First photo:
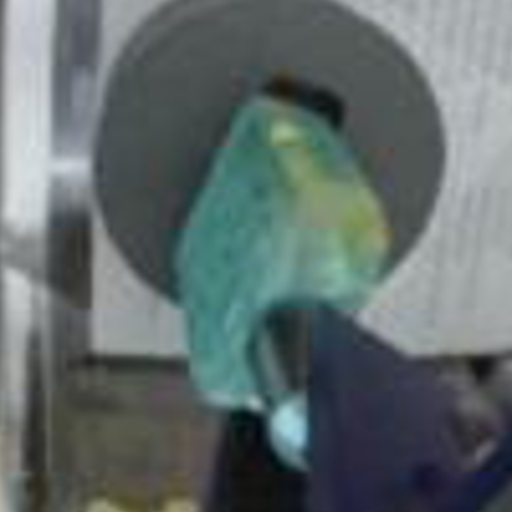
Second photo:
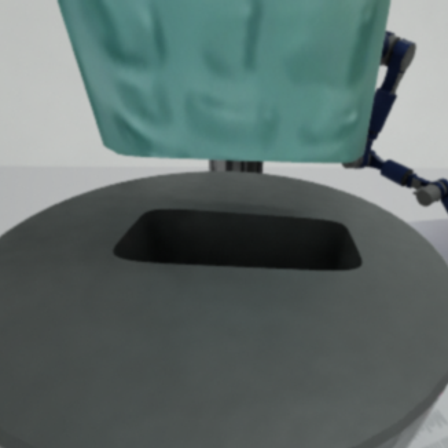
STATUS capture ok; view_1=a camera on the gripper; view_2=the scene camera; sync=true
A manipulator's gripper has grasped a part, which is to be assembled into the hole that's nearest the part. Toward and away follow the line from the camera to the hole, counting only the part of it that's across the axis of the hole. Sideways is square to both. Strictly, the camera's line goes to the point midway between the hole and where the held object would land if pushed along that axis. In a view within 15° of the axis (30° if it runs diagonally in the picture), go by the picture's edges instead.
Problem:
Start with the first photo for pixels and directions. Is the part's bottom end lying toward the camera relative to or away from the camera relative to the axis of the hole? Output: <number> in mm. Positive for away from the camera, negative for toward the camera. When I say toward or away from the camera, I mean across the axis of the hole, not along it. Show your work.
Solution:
The first photo: leading end at (251, 192), hole at (274, 171)
The second photo: leading end at (243, 145), hole at (247, 236)
Let g be the gap along the axis, d the offset away from the first photo's camera, and s the offset to the right in the first photo
s ≈ -8.7 mm
In the first photo it looks 3.1 mm out along the axis: 0.36 g + 0.93 d + 0.04 s = 3.1
In the second photo it looks 23.7 mm out along the axis: 0.87 g - 0.31 d - 0.39 s = 23.7
Solving: g = 21.7 mm, d = -4.7 mm
Answer: -4.7
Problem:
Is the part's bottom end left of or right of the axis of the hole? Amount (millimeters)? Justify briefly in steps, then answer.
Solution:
Leading end at (251, 192), hole at (274, 171)
Gap along the axis ≈ 21.7 mm
Pushed straight in, it lands at (242, 168)
Its miss has a component of 27.8 px left
Scale that way ≈ 3.2 px/mm
Offset = 27.8 / 3.2 = 8.7 mm
Answer: Left, 8.7 mm
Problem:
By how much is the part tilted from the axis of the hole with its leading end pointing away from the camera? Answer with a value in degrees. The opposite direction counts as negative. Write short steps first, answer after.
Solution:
Leading end at (251, 192)
50 mm back along its center line: (279, 279)
If it were straight, that would be at (276, 265)
The difference has a component of 14.2 px away from the camera
At about 3.62 px/mm, that's 14.2 / 3.62 = 3.9 mm
Its rear end leans asin(3.9 / 50) = 4° that way, so its leading end points toward the camera
Answer: -4
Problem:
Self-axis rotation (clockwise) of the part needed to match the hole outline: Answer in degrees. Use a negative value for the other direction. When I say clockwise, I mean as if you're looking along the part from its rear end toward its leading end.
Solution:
-1
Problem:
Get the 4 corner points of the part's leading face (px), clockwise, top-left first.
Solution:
(249, 88), (336, 119), (253, 287), (168, 261)
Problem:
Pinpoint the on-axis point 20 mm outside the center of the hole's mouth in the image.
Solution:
(283, 194)
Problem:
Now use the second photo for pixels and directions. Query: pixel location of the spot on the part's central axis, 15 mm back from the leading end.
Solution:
(240, 79)
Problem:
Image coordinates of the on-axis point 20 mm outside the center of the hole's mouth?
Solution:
(249, 163)
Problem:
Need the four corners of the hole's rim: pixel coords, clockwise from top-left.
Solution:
(148, 206), (344, 220), (368, 273), (102, 260)
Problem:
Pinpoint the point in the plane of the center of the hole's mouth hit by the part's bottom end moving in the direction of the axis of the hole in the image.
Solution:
(242, 220)
